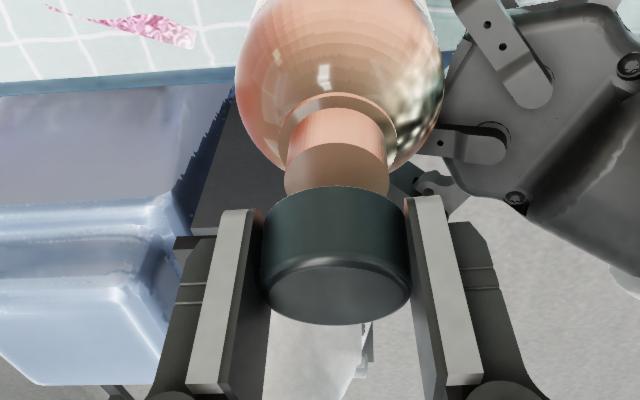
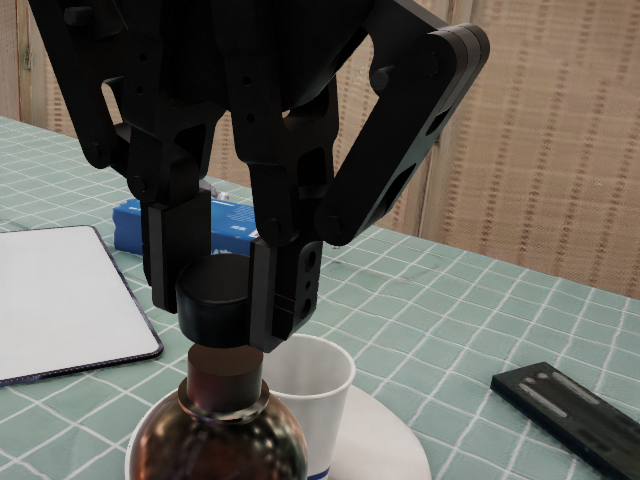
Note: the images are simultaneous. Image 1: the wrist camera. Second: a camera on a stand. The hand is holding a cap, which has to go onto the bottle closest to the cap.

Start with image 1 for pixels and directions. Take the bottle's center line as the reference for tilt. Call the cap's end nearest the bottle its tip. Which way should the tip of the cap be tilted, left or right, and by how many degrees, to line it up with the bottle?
Right, 2 degrees
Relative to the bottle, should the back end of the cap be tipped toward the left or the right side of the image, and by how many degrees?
Toward the left side, 2 degrees
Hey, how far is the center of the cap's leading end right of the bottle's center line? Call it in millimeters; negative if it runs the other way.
-0.1
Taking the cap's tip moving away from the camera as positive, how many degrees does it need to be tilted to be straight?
9°
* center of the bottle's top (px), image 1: [336, 185]
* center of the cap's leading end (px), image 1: [334, 229]
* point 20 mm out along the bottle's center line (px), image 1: [334, 249]
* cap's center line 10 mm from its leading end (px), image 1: [335, 270]
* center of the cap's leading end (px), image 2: [226, 318]
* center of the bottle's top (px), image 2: [225, 354]
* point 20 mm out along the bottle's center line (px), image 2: [228, 301]
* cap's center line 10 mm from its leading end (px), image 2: [225, 293]
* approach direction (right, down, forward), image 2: [-0.09, 0.92, 0.38]
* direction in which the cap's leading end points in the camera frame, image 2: [-0.02, 0.86, 0.51]
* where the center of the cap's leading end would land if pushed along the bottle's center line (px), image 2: [224, 354]
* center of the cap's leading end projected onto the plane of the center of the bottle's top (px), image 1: [335, 186]
